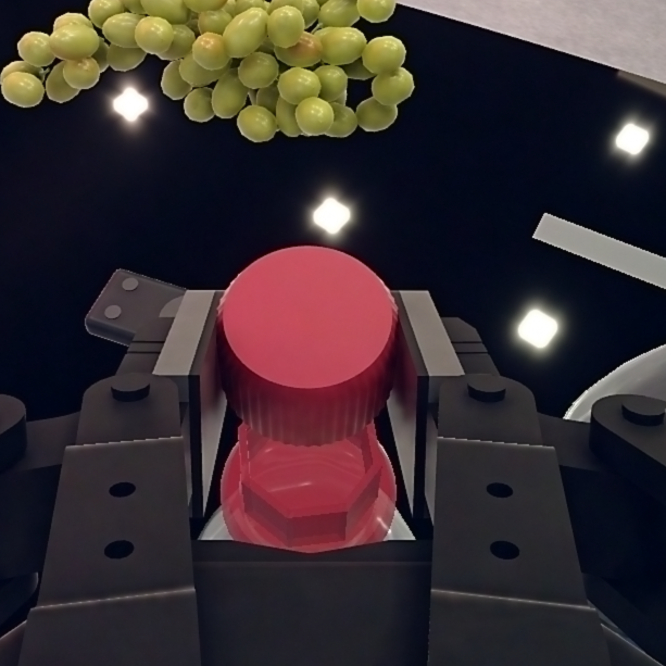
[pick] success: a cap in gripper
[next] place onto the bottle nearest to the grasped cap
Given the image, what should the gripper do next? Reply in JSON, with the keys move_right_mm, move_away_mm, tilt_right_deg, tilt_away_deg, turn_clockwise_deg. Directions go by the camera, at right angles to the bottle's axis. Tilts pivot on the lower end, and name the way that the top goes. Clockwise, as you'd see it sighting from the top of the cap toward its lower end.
{"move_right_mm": 0.3, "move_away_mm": -12.5, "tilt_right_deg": 0, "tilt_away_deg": 1, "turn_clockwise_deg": 0}
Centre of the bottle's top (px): (308, 446)
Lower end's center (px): (307, 364)
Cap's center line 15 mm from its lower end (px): (307, 316)
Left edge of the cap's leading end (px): (219, 363)
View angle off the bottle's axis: 26°
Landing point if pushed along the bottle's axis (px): (307, 380)
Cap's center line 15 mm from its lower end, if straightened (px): (307, 315)
